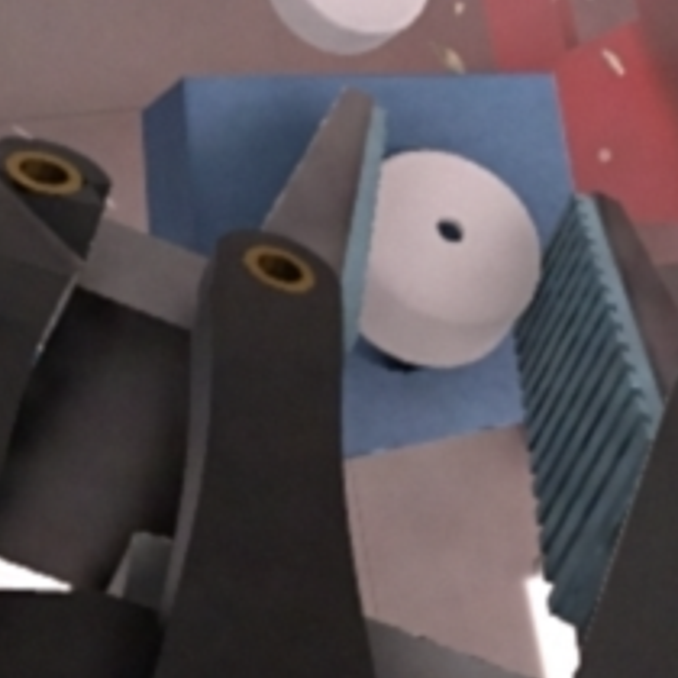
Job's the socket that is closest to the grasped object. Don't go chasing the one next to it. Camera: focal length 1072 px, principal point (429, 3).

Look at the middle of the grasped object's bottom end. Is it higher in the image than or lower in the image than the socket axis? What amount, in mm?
lower, 2.6 mm

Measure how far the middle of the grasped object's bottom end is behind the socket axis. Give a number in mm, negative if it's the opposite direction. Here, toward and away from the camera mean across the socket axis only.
-2.5

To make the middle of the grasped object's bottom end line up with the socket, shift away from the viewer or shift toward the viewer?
away

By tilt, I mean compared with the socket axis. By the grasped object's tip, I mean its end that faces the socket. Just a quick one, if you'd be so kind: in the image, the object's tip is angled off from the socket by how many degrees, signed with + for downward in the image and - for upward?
+25°

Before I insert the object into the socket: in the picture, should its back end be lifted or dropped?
Dropped

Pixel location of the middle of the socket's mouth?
(412, 256)

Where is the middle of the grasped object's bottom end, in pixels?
(422, 271)

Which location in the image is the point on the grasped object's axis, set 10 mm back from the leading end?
(447, 235)

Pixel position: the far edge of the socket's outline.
(502, 236)

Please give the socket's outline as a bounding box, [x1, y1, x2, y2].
[310, 147, 505, 373]

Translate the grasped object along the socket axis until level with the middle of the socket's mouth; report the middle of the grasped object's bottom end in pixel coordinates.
(402, 276)

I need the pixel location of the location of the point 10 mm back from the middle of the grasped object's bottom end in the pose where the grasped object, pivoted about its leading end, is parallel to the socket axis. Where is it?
(456, 264)
